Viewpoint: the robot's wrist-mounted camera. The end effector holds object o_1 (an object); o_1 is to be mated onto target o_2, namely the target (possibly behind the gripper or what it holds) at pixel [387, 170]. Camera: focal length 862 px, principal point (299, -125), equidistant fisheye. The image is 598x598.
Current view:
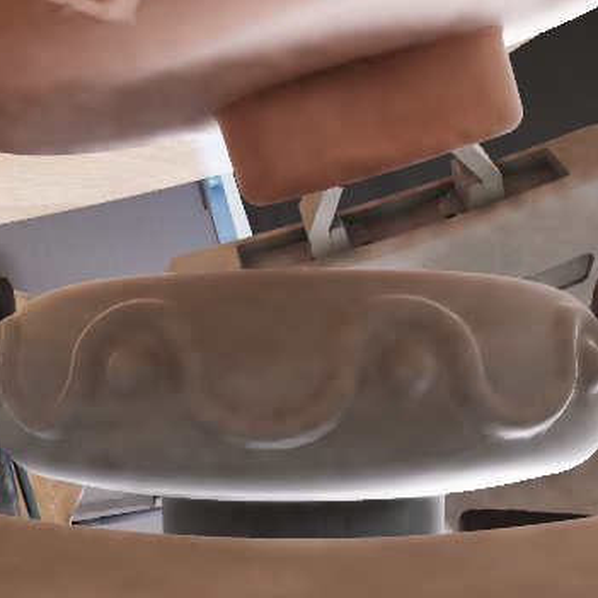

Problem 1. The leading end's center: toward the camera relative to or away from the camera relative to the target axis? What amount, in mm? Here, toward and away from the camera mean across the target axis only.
11.7 mm away
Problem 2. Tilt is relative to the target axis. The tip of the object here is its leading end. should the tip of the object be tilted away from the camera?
no
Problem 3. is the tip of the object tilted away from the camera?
yes
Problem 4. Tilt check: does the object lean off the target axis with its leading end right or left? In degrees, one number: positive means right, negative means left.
14
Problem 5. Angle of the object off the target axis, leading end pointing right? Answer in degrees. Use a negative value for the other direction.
14
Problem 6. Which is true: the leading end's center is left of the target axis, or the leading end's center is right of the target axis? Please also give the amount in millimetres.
11.9 mm left
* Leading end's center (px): (300, 323)
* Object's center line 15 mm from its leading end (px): (302, 467)
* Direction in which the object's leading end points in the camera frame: [-0.01, -0.77, 0.64]
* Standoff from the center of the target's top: 13.0 mm
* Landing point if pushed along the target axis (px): (266, 203)
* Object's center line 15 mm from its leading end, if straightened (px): (341, 455)
